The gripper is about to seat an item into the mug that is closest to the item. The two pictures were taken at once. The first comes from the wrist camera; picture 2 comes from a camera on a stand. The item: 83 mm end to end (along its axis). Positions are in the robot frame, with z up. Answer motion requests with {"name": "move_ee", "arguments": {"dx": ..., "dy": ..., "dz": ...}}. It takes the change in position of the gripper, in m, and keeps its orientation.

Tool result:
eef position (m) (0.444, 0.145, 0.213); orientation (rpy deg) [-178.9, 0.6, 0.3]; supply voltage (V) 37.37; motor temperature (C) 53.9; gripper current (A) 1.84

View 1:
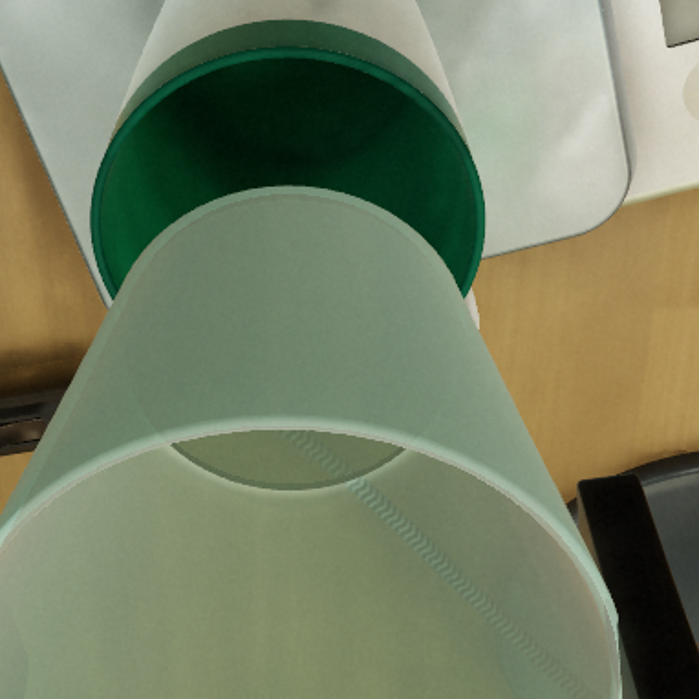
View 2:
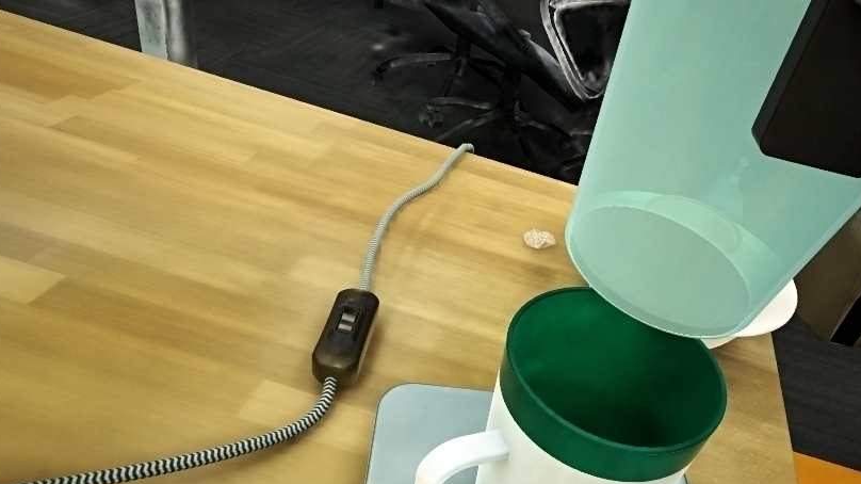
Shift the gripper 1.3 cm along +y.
{"name": "move_ee", "arguments": {"dx": 0.000, "dy": 0.013, "dz": 0.000}}

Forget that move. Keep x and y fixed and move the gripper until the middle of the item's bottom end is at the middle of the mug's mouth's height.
{"name": "move_ee", "arguments": {"dx": 0.000, "dy": 0.000, "dz": -0.037}}
